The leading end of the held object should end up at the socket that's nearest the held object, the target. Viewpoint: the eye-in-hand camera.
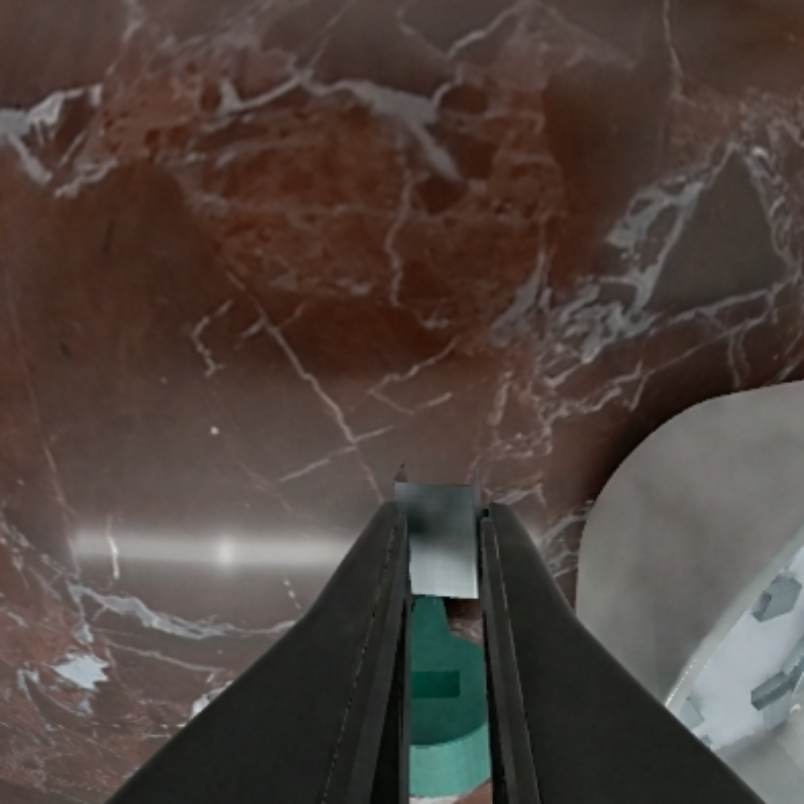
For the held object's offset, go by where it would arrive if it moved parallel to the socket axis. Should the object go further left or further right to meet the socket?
left
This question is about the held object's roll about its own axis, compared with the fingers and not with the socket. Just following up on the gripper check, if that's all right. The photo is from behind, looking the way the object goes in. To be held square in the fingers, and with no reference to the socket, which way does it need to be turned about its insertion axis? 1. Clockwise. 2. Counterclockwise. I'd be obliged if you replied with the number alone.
2
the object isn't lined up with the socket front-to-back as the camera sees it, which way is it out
forward, toward the camera
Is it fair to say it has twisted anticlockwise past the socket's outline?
No
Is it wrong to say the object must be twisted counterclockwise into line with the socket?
No
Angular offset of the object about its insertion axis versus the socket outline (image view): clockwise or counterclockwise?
clockwise
